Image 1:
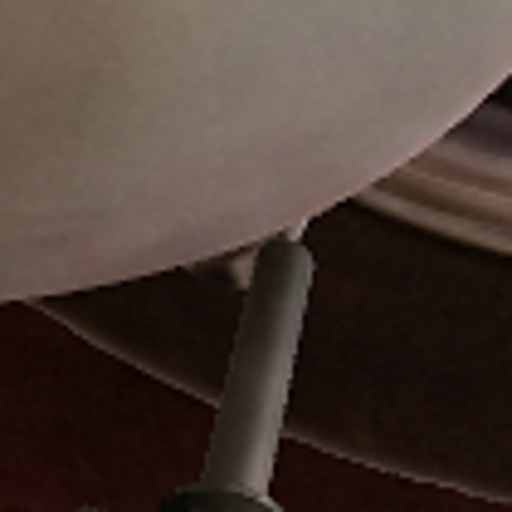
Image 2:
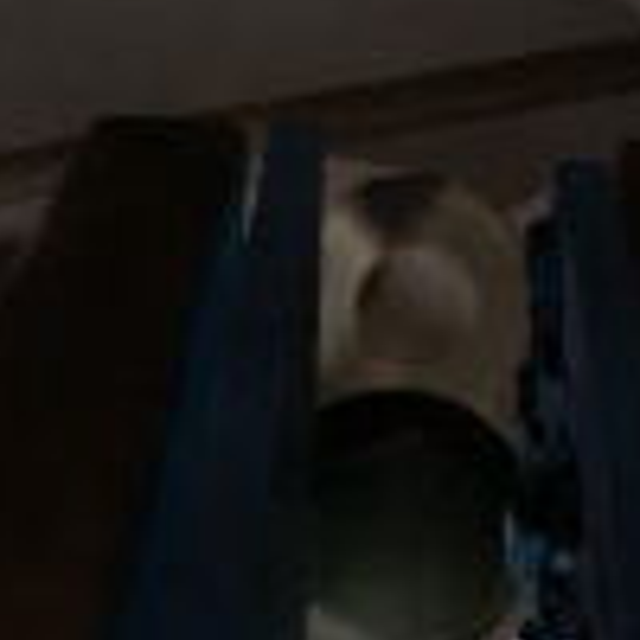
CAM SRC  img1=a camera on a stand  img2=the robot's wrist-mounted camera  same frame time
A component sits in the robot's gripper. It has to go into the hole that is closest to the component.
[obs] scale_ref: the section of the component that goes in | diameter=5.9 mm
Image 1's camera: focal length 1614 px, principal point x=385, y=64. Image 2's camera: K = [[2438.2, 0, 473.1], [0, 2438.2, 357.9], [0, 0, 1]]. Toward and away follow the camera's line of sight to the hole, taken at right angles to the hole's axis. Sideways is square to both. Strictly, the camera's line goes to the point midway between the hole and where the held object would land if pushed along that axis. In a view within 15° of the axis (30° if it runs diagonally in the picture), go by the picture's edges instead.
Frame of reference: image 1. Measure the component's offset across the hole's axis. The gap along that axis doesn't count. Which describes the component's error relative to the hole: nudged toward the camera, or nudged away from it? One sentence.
It's nudged toward the camera.

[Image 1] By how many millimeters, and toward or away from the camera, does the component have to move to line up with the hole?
6.2 mm away from the camera.

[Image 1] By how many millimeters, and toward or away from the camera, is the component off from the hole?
6.2 mm toward the camera.

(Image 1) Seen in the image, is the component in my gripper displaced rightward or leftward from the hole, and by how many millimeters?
Rightward, 6.8 mm

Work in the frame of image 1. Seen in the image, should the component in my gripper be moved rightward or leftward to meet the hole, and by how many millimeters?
Leftward, 6.8 mm

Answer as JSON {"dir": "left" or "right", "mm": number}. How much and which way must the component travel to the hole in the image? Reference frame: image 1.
{"dir": "left", "mm": 6.8}

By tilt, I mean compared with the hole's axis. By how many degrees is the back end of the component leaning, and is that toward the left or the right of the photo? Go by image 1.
6°, toward the right.
